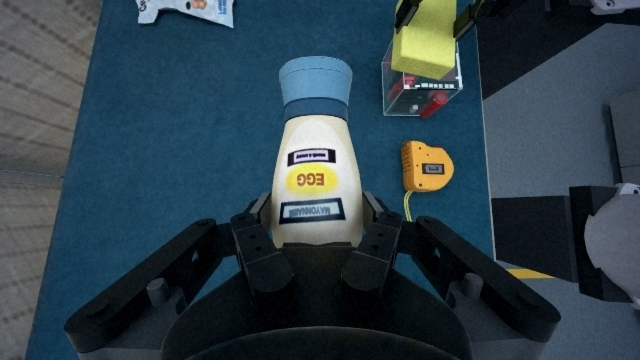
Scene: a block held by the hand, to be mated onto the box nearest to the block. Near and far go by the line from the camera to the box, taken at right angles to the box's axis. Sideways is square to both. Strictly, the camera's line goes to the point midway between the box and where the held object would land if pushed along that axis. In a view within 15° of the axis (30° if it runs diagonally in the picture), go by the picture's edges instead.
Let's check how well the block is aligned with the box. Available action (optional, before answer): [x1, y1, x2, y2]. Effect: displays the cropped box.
[340, 0, 480, 140]
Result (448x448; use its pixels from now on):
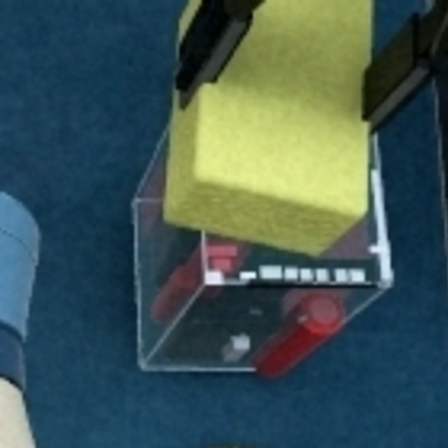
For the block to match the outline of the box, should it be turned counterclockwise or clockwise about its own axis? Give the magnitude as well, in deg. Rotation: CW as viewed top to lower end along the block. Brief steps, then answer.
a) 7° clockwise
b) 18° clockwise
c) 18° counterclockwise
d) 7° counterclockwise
Across its lower end, its midline runs from (169, 121) to (321, 157)
Matched to the box, that would run from (169, 130) to (321, 148)
So it's rolled about 7° clockwise
So: d
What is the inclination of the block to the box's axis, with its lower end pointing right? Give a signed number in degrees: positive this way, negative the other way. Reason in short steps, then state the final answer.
Lower end at (246, 139)
20 mm back along its center line: (278, 96)
If it were straight, that would be at (273, 96)
The difference has a component of 4.3 px right
At about 2.54 px/mm, that's 4.3 / 2.54 = 1.7 mm
Its top leans asin(1.7 / 20) = 5° that way, so its lower end points left
So: -5
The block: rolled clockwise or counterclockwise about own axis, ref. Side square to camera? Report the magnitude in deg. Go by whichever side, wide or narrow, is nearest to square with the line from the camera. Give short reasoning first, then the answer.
Across its lower end, its midline runs from (169, 121) to (321, 157)
Square to the camera, that would run from (182, 89) to (310, 189)
So it's rolled about 29° counterclockwise
So: counterclockwise, 29°
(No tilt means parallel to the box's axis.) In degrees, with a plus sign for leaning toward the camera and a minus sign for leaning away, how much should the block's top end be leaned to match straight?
+3°
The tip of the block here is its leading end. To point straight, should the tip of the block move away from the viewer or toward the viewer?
away
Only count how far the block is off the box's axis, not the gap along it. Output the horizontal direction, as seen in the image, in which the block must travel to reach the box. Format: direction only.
right
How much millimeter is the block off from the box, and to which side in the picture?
24.6 mm to the left
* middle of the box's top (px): (291, 176)
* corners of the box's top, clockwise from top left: (192, 66), (372, 71), (394, 290), (204, 287)
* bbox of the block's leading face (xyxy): [161, 23, 325, 259]
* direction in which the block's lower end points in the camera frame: [-0.12, 0.13, 0.98]
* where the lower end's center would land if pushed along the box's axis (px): (241, 148)
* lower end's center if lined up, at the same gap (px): (297, 168)
